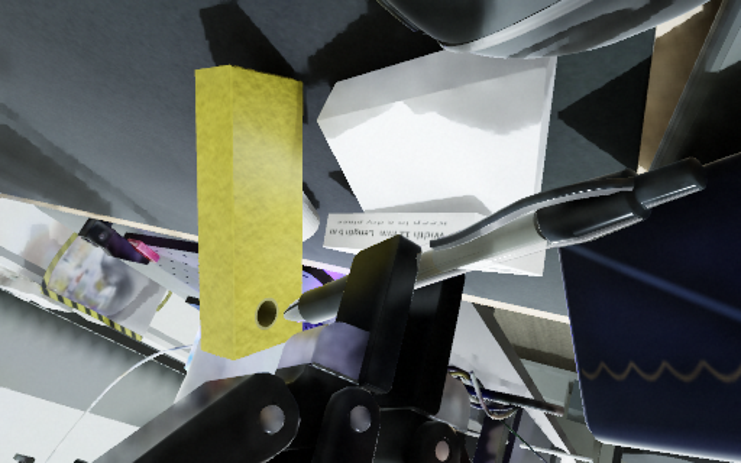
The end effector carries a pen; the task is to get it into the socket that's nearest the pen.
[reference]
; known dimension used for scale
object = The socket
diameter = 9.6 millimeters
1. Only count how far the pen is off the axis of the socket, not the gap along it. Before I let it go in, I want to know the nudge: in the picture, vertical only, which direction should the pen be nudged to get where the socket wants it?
Down
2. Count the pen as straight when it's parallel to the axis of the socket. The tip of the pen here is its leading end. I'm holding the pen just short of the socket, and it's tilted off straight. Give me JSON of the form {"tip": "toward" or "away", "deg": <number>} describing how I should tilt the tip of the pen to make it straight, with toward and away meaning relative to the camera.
{"tip": "toward", "deg": 23}
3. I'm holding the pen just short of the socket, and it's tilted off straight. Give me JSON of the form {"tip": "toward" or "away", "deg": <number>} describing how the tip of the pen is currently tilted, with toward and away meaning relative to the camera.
{"tip": "away", "deg": 23}
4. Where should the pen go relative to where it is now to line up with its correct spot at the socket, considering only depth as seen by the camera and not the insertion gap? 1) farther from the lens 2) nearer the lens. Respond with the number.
2
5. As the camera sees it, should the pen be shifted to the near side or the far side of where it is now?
the near side
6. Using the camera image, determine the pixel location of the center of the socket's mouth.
(266, 313)
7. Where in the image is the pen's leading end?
(288, 314)
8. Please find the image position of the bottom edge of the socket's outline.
(263, 327)
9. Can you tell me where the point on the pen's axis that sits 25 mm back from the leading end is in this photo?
(323, 302)
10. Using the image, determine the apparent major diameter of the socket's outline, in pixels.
28
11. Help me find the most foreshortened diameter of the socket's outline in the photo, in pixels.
19
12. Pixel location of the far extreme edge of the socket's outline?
(276, 315)
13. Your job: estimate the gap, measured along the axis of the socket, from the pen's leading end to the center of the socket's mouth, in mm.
7
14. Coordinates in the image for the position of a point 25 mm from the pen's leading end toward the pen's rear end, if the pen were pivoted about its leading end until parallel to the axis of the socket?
(342, 327)
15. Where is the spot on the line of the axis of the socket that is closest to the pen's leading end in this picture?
(280, 316)
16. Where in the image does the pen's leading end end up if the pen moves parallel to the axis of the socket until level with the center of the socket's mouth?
(274, 311)
